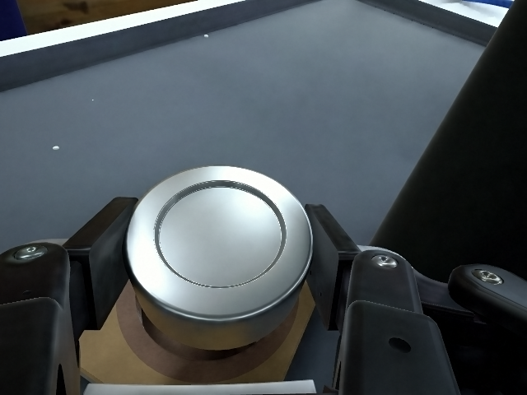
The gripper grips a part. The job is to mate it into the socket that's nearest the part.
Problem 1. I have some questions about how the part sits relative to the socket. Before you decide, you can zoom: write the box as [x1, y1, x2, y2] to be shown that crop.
[70, 95, 370, 395]
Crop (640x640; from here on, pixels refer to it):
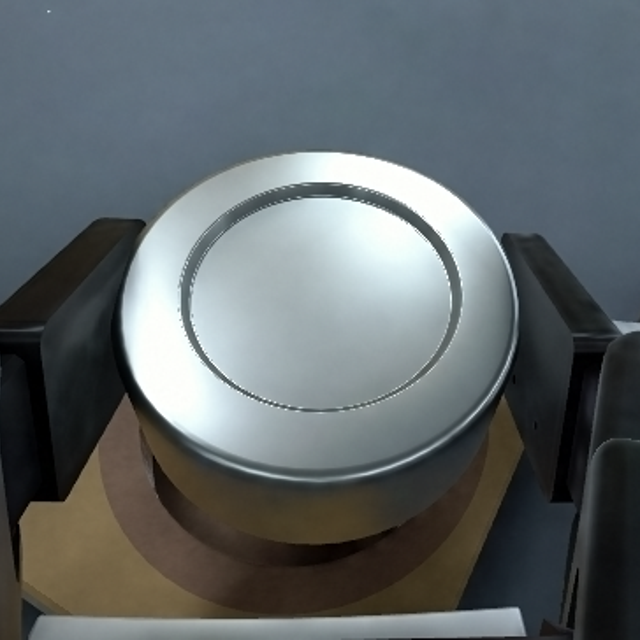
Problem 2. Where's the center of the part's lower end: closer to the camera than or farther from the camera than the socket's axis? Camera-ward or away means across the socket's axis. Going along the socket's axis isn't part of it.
closer
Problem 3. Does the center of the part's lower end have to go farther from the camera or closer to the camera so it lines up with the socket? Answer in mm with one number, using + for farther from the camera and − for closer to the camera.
4.6
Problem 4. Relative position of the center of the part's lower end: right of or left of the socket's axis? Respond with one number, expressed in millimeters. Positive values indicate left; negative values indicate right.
-3.7
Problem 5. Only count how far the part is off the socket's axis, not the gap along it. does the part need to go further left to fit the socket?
yes
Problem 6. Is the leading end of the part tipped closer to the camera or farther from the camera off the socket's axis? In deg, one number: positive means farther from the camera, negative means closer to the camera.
1
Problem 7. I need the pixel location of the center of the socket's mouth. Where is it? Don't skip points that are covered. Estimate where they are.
(301, 402)
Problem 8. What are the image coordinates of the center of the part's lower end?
(322, 362)
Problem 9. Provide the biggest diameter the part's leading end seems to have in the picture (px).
356 px
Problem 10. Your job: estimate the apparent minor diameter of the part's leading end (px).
314 px
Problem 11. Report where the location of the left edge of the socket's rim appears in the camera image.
(141, 410)
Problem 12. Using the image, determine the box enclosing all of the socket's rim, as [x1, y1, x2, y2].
[140, 279, 452, 566]
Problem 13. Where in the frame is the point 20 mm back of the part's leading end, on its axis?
(324, 290)
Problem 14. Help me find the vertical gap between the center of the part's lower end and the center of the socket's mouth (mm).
22.1 mm
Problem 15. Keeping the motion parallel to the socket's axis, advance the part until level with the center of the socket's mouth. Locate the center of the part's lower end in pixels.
(322, 423)
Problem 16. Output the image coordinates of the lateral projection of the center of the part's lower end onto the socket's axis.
(299, 338)
